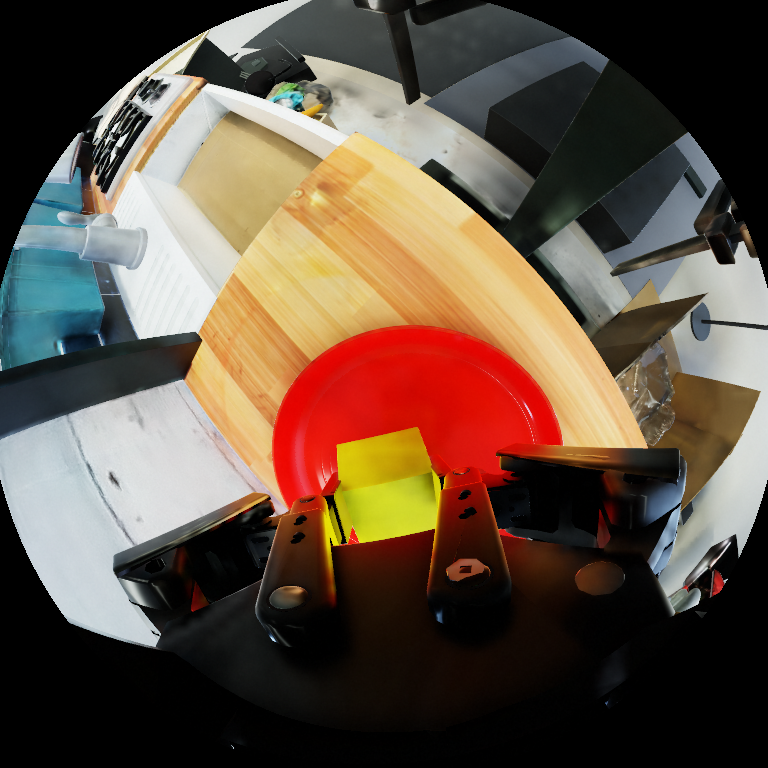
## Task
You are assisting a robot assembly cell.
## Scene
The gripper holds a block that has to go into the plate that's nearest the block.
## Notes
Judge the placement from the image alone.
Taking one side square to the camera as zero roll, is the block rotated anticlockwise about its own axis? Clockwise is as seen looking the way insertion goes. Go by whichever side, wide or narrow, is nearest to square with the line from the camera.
Yes
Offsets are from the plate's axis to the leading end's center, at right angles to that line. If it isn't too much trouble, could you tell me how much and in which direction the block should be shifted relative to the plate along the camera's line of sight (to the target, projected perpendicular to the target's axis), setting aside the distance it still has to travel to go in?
17 mm away from the camera
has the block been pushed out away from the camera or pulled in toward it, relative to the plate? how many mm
pulled in toward the camera, 17 mm
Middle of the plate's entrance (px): (409, 489)
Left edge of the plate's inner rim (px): (274, 440)
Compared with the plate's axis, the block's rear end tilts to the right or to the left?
Right
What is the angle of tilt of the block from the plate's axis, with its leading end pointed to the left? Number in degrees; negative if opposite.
18
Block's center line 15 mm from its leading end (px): (388, 486)
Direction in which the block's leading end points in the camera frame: [-0.09, -0.27, 0.96]
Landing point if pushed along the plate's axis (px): (390, 457)
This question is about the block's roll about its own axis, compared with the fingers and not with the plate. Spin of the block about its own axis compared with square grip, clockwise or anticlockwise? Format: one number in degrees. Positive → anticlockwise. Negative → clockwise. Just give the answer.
0
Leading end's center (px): (385, 468)
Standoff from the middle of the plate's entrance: 13 mm
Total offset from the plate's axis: 24 mm
